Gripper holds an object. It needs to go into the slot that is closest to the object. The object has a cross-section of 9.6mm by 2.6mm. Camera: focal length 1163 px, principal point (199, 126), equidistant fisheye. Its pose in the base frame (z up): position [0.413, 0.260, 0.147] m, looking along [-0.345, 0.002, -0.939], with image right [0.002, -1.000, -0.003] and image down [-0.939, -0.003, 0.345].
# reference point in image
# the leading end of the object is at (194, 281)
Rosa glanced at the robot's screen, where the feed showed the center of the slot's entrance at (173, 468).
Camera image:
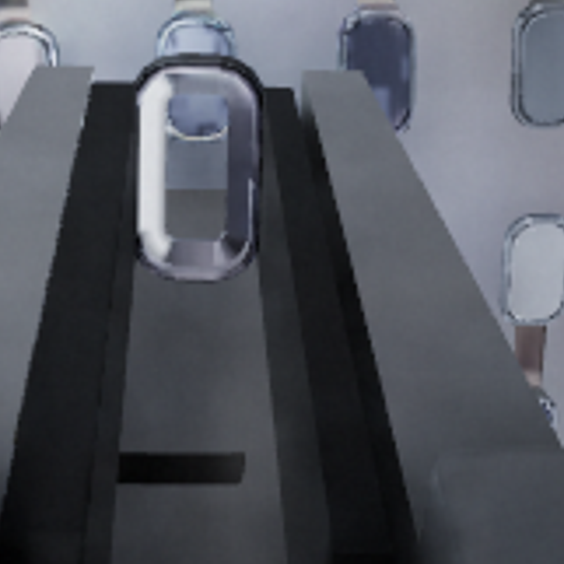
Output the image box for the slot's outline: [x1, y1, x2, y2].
[101, 452, 245, 484]
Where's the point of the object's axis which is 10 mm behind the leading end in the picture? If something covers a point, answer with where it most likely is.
(197, 140)
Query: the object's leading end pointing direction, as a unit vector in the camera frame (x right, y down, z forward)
[-0.02, 0.98, 0.19]
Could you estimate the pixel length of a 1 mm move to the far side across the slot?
7.8
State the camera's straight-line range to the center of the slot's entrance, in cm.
9.0 cm
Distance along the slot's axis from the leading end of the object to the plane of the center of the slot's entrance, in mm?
16.4 mm
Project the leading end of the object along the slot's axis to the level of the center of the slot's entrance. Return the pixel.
(194, 469)
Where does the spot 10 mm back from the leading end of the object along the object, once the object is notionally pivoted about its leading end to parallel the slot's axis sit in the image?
(194, 147)
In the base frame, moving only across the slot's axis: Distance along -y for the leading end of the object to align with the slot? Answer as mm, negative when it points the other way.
-1.6
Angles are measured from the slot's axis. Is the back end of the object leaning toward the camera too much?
No
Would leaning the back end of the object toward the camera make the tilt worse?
No
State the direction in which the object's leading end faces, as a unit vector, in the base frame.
[-0.99, 0.02, 0.16]
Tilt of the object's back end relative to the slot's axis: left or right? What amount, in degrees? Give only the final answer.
right, 1 deg
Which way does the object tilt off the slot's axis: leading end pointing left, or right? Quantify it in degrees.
left, 1 deg
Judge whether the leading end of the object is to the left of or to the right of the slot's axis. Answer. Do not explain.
right
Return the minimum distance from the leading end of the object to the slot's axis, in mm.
1.6 mm
